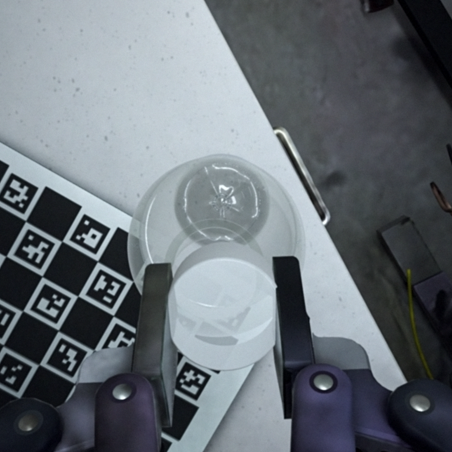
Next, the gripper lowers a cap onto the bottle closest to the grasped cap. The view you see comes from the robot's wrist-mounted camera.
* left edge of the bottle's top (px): x=163, y=270

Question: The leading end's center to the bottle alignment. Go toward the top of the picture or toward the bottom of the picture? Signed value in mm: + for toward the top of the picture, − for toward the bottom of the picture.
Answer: 0.6

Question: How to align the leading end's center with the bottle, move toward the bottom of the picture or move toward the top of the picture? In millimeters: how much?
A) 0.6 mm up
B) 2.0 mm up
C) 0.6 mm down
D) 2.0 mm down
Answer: A
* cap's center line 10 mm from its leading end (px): x=224, y=306

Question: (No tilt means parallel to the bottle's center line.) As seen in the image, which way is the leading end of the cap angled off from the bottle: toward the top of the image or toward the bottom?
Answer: top

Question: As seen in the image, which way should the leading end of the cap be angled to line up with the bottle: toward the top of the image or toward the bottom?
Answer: bottom

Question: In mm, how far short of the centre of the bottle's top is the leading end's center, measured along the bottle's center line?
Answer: Can't tell exactly when looking along the axis: probably 17 to 39 mm. A side view would settle it.
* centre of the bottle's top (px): x=214, y=270
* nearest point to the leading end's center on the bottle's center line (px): x=211, y=292
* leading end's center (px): x=224, y=294
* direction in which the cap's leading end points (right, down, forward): [-0.01, -0.20, 0.98]

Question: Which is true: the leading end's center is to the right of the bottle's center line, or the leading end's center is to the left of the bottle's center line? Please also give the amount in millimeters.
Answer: 3.5 mm right

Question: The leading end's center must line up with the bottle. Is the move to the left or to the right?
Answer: left
